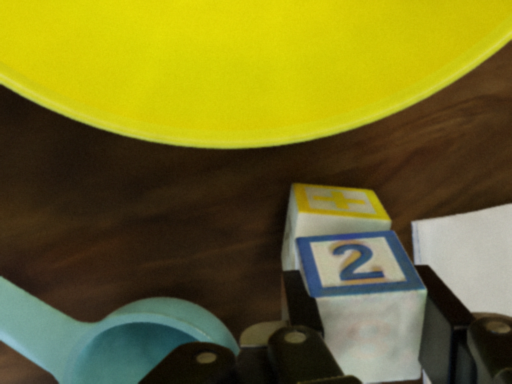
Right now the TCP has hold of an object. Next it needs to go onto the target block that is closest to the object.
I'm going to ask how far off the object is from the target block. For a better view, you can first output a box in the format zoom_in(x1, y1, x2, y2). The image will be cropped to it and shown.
zoom_in(240, 174, 450, 384)
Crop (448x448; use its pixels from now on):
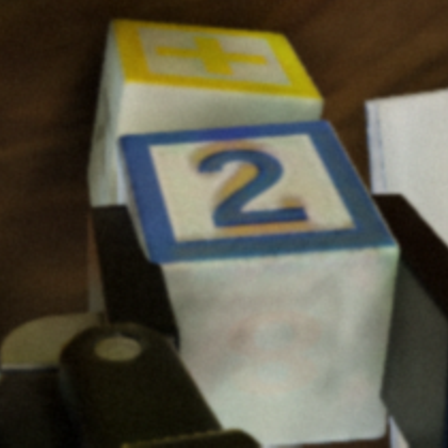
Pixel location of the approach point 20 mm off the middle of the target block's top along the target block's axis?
(231, 251)
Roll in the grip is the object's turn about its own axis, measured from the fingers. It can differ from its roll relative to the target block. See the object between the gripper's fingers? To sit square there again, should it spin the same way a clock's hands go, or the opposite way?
It should spin the same way as a clock's hands, by 2.8°.
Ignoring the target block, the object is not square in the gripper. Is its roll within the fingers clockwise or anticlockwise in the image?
Anticlockwise
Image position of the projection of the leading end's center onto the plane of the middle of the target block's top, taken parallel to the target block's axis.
(215, 194)
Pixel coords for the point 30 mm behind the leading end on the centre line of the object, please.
(268, 355)
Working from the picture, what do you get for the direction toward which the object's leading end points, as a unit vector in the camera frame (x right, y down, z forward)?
[-0.05, -0.44, 0.90]
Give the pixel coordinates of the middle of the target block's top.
(208, 181)
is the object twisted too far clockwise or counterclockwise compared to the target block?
counterclockwise
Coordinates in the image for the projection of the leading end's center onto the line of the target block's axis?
(215, 202)
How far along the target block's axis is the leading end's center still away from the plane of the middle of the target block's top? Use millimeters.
6.3 mm
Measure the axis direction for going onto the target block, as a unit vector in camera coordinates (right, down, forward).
[-0.02, -0.35, 0.94]
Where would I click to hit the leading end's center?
(222, 214)
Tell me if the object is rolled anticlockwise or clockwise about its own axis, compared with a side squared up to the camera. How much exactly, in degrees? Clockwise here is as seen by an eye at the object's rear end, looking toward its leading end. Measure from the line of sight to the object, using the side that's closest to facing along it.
Clockwise, 15.1°
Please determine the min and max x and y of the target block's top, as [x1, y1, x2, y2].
[96, 79, 326, 277]
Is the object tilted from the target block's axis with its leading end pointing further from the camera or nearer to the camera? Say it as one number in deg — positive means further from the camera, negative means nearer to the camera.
-5.9
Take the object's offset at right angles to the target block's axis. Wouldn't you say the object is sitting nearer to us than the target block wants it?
No
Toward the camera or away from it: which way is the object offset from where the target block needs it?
Away
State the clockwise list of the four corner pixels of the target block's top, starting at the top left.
(121, 79), (326, 98), (290, 277), (96, 261)
